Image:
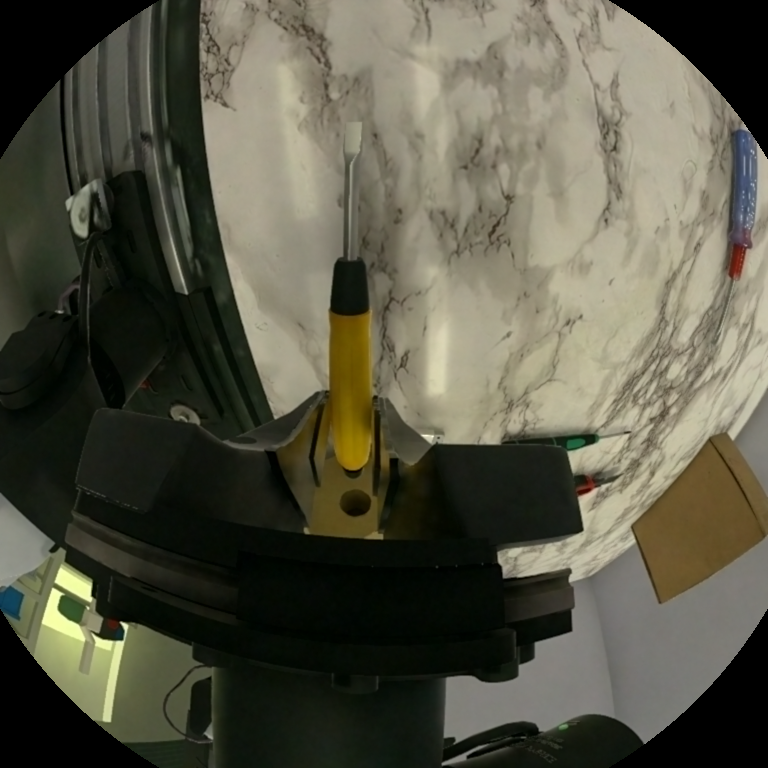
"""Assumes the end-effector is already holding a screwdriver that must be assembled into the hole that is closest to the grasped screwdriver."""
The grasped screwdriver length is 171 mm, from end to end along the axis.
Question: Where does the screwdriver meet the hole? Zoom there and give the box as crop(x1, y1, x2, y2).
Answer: crop(240, 380, 450, 590)
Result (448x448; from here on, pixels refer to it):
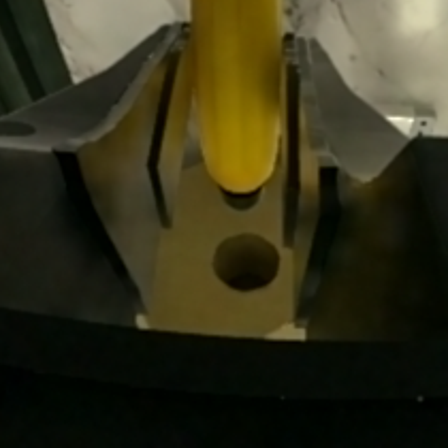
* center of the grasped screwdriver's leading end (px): (241, 199)
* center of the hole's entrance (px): (246, 261)
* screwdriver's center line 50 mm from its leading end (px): (237, 68)
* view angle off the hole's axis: 29°
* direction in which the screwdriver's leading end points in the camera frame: [-0.05, 0.79, 0.61]
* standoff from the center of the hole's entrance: 41.2 mm
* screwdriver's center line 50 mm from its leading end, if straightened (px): (237, 71)
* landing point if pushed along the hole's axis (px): (244, 270)
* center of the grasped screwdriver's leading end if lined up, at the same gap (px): (243, 190)

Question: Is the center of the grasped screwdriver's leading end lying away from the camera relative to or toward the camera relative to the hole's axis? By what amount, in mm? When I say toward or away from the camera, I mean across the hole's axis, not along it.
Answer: toward, 3.3 mm

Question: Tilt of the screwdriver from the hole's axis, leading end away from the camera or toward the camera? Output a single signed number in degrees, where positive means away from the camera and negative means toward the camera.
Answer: -1

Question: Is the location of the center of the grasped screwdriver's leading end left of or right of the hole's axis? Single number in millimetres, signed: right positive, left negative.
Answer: -0.6
